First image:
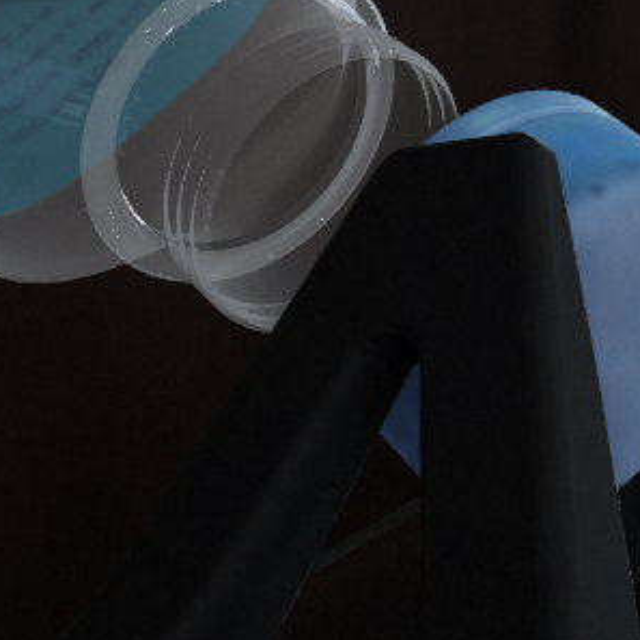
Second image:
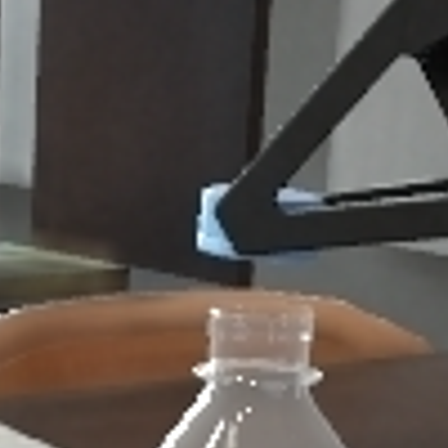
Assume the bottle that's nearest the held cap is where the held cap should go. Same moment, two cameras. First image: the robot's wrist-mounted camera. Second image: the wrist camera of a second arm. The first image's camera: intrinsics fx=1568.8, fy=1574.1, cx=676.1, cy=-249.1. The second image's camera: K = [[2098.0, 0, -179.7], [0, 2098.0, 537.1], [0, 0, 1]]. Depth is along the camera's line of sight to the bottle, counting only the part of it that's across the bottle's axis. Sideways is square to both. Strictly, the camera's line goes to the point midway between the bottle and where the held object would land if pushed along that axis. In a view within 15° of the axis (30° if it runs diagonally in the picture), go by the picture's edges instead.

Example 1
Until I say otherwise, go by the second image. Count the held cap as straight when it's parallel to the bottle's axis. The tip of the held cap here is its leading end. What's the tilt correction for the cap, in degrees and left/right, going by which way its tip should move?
4° right

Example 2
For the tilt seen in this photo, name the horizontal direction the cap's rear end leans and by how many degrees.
Right, 4°

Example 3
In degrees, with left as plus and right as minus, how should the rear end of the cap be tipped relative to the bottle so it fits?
+4°

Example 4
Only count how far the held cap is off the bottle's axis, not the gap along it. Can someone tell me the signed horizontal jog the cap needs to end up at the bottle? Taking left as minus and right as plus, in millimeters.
+2.1 mm

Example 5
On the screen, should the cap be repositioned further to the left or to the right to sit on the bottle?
It should be repositioned further to the right.

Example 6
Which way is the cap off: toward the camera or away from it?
Away from the camera, 5.8 mm.

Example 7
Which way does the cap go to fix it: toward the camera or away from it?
Toward the camera, 5.8 mm.
